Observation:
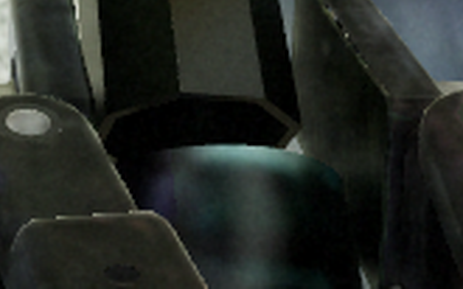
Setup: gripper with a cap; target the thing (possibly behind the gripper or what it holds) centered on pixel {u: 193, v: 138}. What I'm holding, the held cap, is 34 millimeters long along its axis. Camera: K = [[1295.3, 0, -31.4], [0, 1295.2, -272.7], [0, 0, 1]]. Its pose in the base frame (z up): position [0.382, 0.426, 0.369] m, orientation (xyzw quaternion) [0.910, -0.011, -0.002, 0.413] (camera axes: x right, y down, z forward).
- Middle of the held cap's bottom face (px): [204, 197]
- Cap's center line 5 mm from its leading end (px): [209, 242]
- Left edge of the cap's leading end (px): [68, 206]
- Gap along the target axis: 9 mm
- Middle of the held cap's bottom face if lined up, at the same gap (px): [202, 216]
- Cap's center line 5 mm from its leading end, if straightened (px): [210, 242]
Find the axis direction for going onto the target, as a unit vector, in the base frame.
[0.00, 0.00, -1.00]
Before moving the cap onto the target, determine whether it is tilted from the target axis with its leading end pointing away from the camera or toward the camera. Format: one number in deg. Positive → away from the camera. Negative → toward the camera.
-1
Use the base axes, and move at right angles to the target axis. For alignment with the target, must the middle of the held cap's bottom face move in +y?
No
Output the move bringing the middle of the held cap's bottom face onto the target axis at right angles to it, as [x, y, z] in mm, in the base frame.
[0.4, -5.6, 0.0]
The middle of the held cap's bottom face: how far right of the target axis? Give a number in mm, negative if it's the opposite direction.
0
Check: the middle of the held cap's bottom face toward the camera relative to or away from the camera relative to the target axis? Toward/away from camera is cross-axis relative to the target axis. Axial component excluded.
Toward
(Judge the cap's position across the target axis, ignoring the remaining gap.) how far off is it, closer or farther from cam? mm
closer, 6 mm
